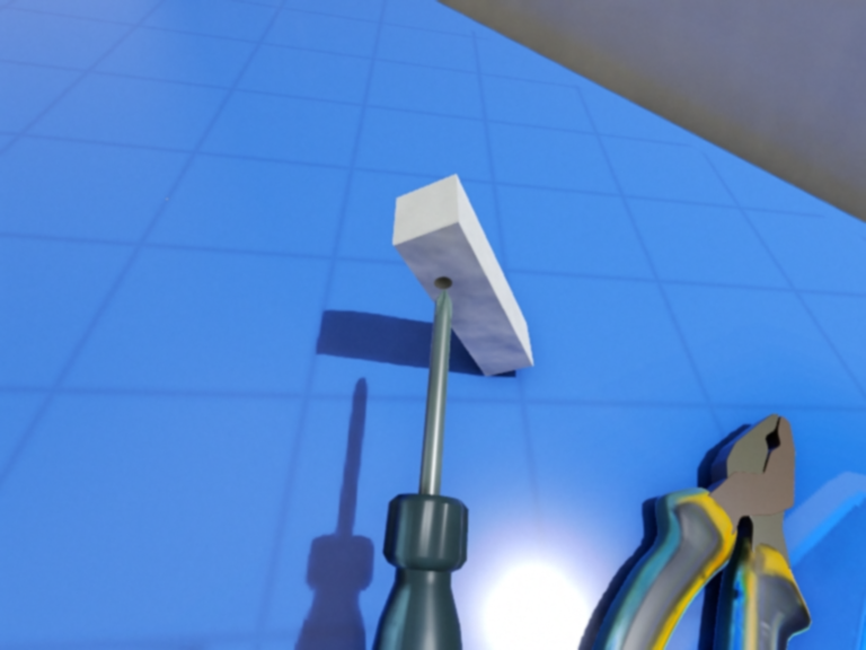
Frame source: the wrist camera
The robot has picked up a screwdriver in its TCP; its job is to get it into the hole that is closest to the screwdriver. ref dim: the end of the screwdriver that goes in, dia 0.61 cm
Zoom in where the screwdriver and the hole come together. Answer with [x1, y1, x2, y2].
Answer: [360, 200, 500, 340]
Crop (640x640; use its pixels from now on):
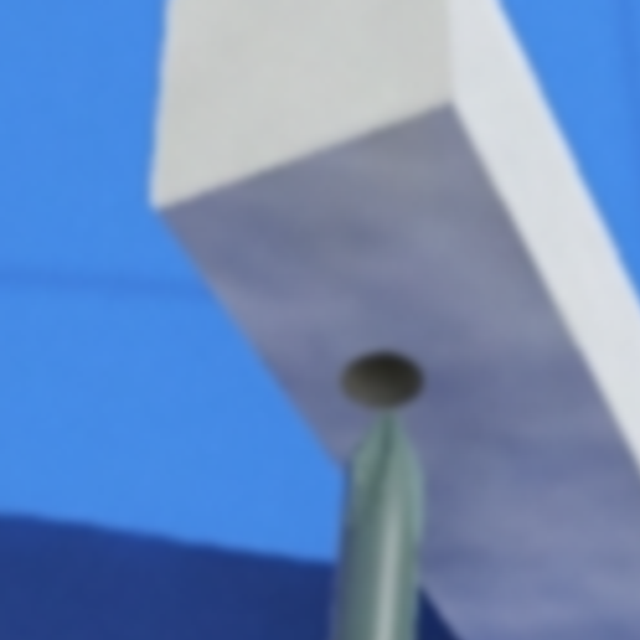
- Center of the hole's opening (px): [382, 381]
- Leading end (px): [388, 417]
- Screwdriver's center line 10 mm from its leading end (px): [380, 528]
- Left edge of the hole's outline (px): [340, 382]
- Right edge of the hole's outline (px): [423, 380]
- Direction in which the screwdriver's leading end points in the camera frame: [0.07, -0.87, 0.48]
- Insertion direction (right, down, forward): [0.00, -0.79, 0.61]
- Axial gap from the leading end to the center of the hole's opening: 9.8 mm
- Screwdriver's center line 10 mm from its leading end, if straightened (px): [390, 516]
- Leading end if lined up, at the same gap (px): [383, 470]
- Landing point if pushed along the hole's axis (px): [386, 327]
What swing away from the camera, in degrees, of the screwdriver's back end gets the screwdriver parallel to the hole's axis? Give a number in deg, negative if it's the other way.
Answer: -8.6
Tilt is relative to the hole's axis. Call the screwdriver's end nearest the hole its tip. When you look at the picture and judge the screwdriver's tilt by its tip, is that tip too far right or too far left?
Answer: The tip is too far right.
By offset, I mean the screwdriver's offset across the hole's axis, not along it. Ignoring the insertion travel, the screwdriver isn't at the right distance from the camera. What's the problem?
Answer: It's too close to the camera.
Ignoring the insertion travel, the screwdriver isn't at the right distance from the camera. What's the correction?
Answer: Move it farther from the camera.
